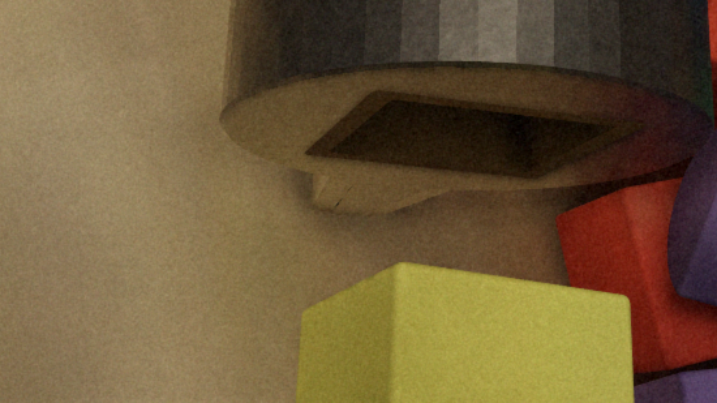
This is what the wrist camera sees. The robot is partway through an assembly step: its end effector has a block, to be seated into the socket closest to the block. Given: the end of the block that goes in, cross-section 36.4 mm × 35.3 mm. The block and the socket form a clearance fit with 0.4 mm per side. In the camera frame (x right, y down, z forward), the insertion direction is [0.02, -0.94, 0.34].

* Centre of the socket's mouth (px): (465, 140)
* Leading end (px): (460, 301)
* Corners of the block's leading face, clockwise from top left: (299, 308), (398, 257), (633, 292), (508, 335)
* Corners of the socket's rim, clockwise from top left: (328, 152), (391, 99), (617, 126), (524, 173)
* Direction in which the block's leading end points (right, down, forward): [0.02, -0.90, 0.43]
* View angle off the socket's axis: 76 degrees
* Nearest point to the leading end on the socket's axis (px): (462, 313)
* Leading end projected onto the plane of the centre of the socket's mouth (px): (463, 115)

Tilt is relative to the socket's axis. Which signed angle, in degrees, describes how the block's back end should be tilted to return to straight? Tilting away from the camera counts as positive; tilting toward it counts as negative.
+6°

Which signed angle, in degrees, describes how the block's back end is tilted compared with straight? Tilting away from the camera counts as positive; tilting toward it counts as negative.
-6°

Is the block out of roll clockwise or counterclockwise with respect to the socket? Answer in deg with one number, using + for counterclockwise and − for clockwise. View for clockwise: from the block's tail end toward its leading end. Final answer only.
-7

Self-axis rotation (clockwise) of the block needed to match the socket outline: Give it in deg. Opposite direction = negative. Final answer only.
-7

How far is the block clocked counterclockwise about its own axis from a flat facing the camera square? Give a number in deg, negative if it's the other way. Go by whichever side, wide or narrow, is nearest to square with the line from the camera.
-28

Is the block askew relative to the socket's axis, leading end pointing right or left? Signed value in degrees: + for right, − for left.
0

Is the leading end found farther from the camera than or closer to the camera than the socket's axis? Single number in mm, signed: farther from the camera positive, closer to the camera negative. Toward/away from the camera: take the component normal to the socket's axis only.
-15.5

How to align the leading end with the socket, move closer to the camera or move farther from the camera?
Farther
